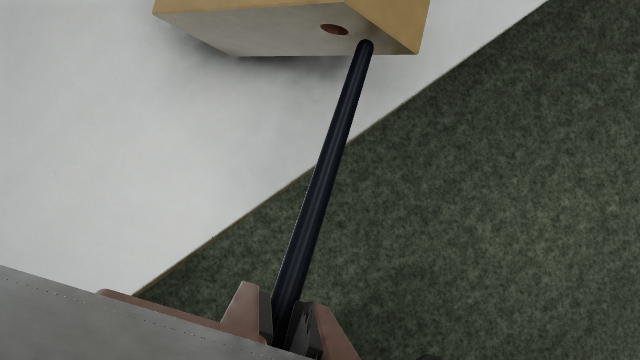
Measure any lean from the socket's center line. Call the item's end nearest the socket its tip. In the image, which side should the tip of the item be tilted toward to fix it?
Left

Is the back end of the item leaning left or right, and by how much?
Left, 5°

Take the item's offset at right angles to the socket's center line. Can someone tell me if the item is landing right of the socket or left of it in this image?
It's landing right of it.

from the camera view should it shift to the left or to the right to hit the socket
to the left

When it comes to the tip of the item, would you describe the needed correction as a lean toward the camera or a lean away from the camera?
Away
